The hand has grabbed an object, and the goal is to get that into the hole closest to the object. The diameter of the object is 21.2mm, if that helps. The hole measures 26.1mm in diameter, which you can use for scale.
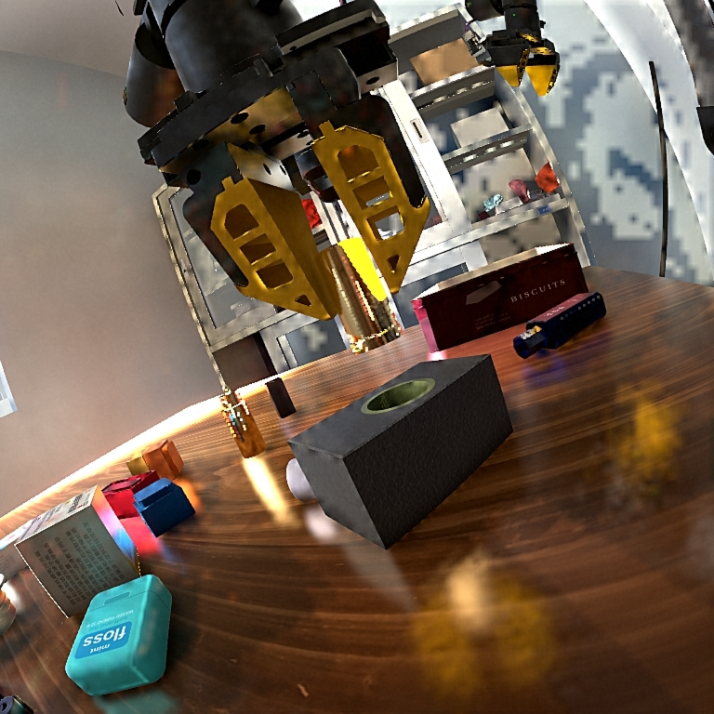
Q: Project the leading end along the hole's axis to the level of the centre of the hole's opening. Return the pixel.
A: (398, 392)
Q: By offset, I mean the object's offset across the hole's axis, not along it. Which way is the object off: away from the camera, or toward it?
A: away
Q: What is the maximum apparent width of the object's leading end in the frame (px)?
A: 54 px
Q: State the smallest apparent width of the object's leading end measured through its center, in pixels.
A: 6 px
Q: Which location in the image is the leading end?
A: (379, 344)
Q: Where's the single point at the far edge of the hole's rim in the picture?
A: (394, 387)
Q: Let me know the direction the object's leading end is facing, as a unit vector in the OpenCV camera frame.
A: [0.39, 0.91, 0.12]
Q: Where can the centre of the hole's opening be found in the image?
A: (397, 395)
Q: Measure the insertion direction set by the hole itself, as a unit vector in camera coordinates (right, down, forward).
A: [0.38, 0.92, 0.14]
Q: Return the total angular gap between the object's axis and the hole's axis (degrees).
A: 1.2°
